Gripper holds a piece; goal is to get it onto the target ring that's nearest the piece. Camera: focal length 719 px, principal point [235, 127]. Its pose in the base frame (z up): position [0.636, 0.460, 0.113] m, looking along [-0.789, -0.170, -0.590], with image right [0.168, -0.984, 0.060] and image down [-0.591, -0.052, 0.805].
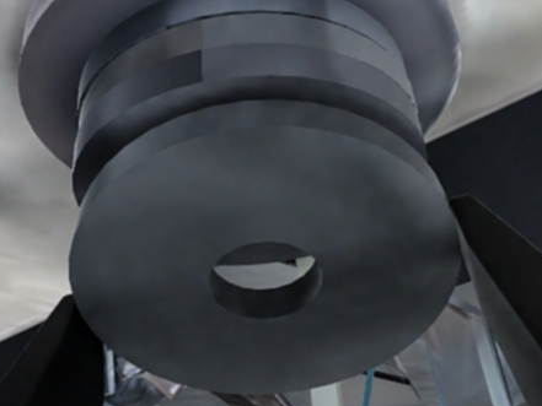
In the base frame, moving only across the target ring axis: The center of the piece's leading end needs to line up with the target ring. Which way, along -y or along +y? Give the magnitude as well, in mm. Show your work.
Move right ≈ -1.3 mm, along [0.23, -0.97, 0.00]
Move farther from the camera ≈ 0.1 mm, along [-0.97, -0.23, 0.00]
y: -1.3 × -0.97 + 0.1 × -0.23 = 1.2 mm
So: +y, 1.2 mm

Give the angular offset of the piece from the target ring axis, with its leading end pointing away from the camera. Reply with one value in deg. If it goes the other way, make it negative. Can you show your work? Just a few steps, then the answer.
If it were straight, the piece would be seen about 64° from end-on
It's seen about 47° from end-on
Its tail end leans 64 - 47 = 17° closer to the camera, so its leading end points farther from the camera
So: 17

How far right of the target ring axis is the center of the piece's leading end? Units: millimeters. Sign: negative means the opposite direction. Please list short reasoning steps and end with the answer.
Leading end at [262, 252], target ring at [251, 188]
Gap along the axis ≈ 15.1 mm
Pushed straight on, it lands at [257, 188]
Its miss has a component of 6.0 px right
Scale that way ≈ 4.72 px/mm
Offset = 6.0 / 4.72 = 1.3 mm
So: 1.3

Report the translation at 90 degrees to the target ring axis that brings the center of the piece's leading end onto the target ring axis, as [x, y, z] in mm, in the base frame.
[-0.4, 1.2, 0.0]

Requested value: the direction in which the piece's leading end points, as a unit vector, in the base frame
[-0.29, -0.08, -0.96]

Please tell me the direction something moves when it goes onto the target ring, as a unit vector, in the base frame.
[0.00, 0.00, -1.00]
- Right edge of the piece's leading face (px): [449, 238]
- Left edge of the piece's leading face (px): [78, 266]
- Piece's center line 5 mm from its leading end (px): [264, 271]
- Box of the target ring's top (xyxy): [73, 74, 428, 265]
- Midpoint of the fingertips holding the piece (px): [257, 266]
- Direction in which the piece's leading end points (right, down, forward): [-0.03, -0.60, 0.80]
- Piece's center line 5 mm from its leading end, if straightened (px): [265, 276]
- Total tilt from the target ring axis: 17°
